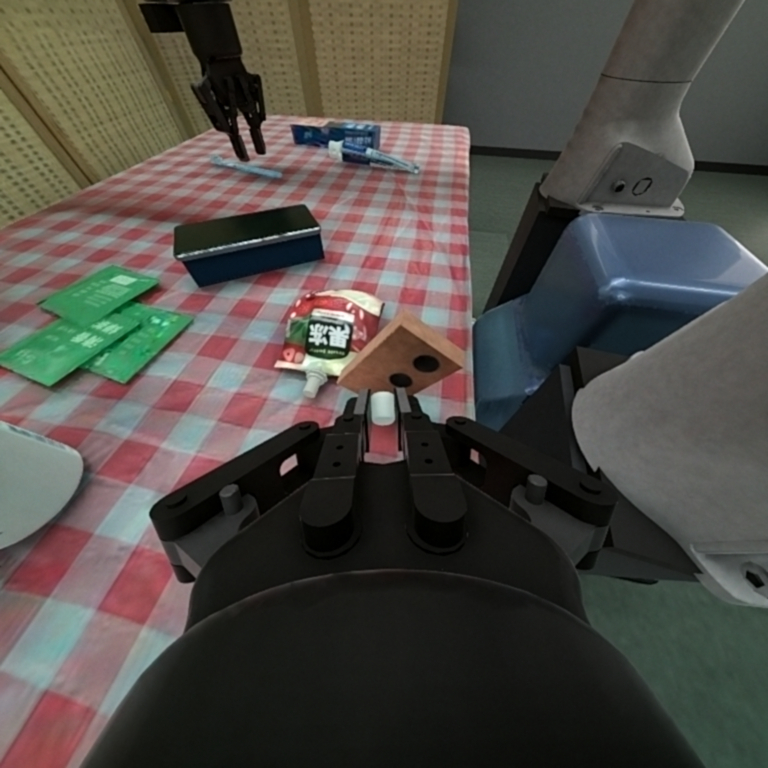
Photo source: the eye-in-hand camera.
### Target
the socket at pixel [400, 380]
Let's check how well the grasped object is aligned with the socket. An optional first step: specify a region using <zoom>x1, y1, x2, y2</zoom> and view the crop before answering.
<zoom>320, 330, 440, 450</zoom>
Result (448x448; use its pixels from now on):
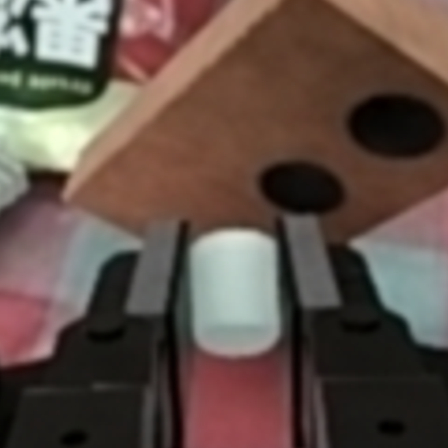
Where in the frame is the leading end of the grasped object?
(234, 251)
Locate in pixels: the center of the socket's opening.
(301, 189)
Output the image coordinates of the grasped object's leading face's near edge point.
(239, 229)
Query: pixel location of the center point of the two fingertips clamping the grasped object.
(234, 290)
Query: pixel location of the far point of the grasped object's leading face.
(230, 272)
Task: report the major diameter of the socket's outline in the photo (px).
85 px
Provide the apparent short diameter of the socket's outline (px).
49 px
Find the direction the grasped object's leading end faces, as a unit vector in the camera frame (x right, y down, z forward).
[-0.02, -0.86, 0.52]
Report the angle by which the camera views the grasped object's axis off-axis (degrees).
62°
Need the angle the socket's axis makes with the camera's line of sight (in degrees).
55°
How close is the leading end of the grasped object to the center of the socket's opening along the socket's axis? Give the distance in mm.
22 mm
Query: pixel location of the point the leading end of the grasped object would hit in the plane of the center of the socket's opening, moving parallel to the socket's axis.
(259, 149)
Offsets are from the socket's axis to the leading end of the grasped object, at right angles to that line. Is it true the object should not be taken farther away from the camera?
No
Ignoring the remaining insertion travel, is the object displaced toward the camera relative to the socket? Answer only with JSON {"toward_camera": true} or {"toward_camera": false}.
{"toward_camera": true}
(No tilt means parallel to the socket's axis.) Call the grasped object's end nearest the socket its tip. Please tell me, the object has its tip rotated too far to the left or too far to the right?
Too far to the left.
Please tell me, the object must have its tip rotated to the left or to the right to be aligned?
To the right.
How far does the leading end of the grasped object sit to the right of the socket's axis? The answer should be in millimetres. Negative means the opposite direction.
-9
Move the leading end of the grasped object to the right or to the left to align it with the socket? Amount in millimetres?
right, 9 mm
